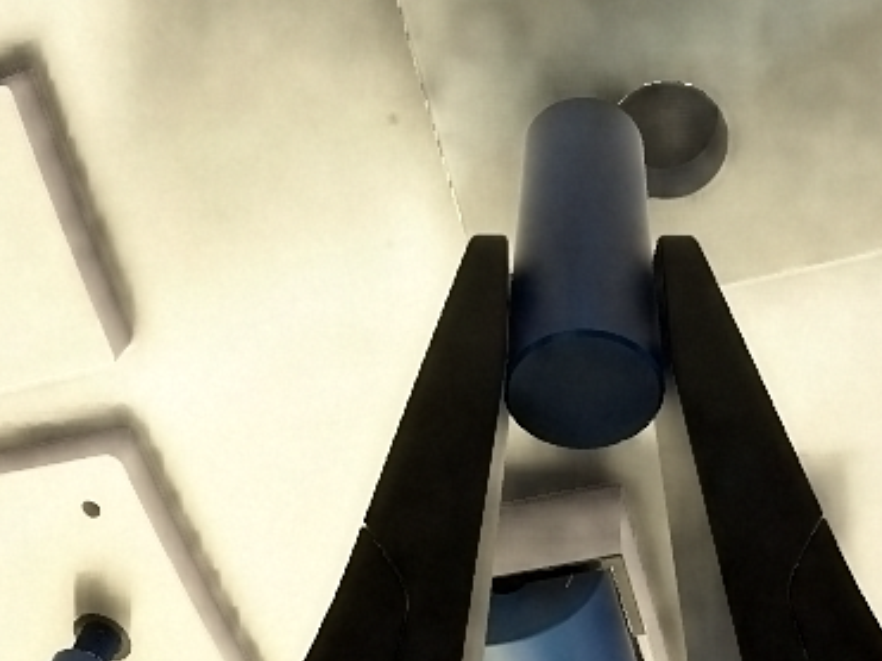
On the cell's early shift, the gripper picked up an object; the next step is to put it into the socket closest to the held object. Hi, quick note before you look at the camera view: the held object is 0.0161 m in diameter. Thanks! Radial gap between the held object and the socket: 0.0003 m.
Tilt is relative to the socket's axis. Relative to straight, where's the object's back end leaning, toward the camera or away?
It's leaning away from the camera.
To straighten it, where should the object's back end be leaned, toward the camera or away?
It should be leaned toward the camera.
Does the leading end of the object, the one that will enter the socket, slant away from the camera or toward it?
toward
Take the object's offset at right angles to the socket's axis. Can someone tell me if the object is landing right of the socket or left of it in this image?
It's landing left of it.
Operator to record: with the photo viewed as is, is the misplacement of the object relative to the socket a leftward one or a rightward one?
Leftward
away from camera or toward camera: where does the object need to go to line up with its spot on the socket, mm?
away from camera, 0.9 mm
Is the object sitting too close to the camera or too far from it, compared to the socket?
Too close
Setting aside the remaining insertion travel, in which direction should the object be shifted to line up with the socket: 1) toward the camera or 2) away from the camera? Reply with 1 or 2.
2
